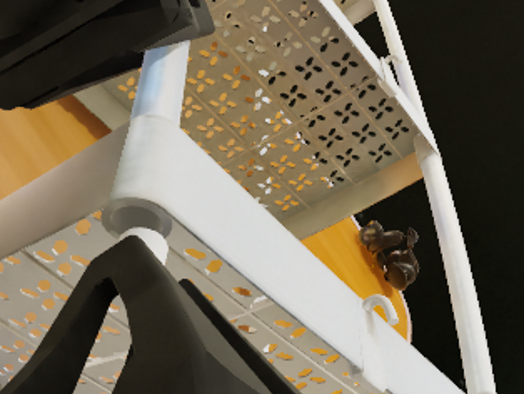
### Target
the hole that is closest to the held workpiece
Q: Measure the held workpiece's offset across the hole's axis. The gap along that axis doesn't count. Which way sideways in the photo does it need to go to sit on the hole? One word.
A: left
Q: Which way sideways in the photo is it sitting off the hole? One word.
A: right
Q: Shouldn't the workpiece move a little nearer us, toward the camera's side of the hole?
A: Yes
